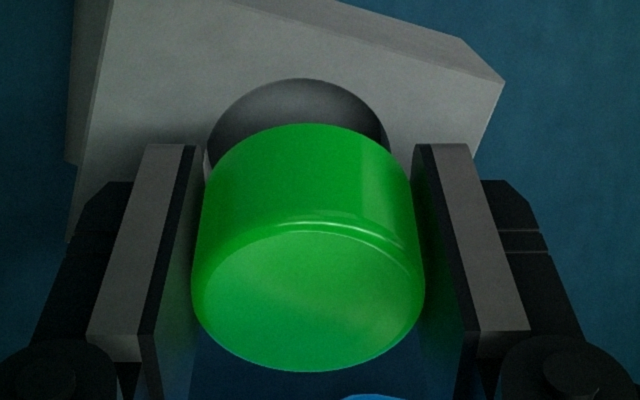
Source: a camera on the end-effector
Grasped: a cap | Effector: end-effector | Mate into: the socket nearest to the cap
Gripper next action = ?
Tilt the cap's rear end 6 degrees to the right and 15 degrees toward the viewer, pivoting on its leading end. Move the cap 0.06 cm to the left and 0.16 cm away from the viewer. Then slide it straight in.
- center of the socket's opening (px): [298, 169]
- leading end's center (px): [308, 208]
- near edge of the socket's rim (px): [284, 79]
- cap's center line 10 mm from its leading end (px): [308, 256]
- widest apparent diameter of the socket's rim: 189 px
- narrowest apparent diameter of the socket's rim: 172 px
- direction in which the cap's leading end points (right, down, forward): [-0.01, -0.66, 0.75]
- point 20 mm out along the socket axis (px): [306, 224]
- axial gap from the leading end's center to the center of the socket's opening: 1.79 cm
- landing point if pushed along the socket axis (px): [300, 160]
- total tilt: 16 degrees
